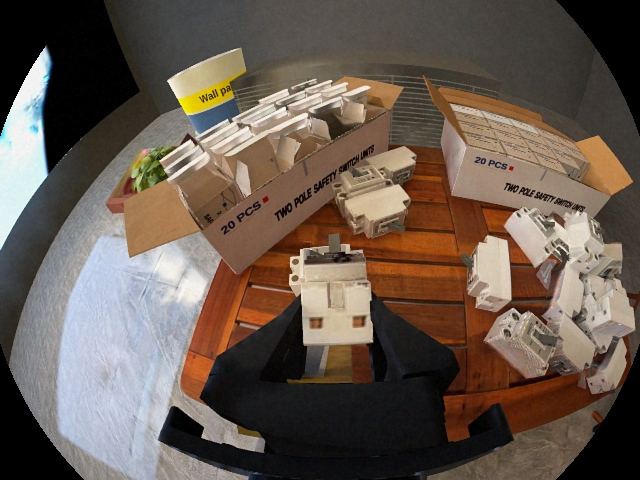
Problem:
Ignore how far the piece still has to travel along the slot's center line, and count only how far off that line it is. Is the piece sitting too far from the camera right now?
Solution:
No

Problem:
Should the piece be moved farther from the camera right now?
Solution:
Yes

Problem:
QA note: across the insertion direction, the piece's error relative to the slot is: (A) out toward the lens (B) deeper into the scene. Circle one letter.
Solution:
A

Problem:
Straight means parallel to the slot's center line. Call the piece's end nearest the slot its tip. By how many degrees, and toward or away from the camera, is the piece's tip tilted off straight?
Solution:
5 degrees, away from the camera.

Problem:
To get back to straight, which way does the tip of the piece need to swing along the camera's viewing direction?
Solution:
Toward the camera

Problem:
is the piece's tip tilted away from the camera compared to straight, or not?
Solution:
yes

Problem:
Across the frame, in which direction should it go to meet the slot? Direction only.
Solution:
left

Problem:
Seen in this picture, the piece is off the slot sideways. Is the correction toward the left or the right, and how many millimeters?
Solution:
Toward the left, 28.5 mm
